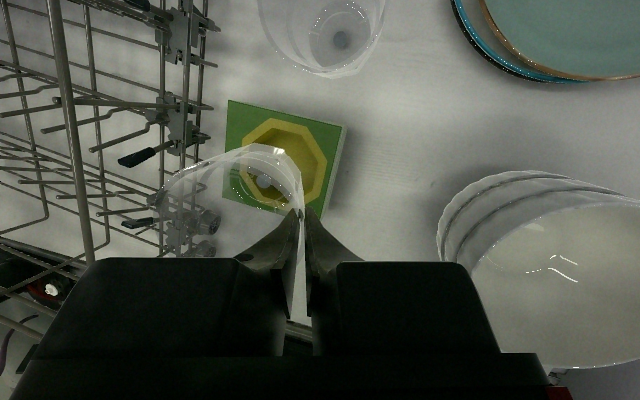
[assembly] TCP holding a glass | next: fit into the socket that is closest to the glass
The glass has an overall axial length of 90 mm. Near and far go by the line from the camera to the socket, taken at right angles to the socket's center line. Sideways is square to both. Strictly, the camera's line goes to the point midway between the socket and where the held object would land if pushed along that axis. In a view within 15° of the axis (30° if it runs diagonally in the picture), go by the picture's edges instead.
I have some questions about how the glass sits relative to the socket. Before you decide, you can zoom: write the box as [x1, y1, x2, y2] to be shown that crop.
[130, 60, 410, 340]
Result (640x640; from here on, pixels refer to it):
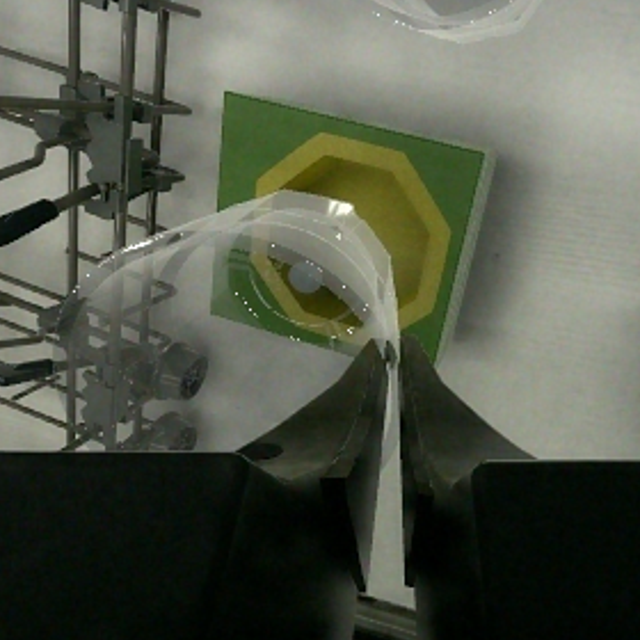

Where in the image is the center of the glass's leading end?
(309, 272)

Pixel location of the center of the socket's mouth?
(345, 246)

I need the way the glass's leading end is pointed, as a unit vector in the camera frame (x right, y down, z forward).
[-0.01, -0.43, 0.90]

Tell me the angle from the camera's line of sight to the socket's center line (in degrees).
25°

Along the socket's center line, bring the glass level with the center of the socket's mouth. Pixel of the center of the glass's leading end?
(327, 262)

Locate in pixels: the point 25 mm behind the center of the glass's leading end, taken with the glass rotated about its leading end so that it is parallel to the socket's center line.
(278, 288)

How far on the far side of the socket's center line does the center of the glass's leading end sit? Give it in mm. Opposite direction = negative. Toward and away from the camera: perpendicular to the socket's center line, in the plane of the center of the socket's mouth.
10.8

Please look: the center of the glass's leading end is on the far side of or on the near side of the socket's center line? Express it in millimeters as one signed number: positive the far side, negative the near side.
10.8

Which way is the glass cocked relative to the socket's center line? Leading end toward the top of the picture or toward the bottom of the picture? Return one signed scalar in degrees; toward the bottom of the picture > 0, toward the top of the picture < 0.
-12

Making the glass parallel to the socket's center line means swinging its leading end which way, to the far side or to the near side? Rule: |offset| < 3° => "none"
near side

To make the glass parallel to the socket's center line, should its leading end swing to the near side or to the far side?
near side
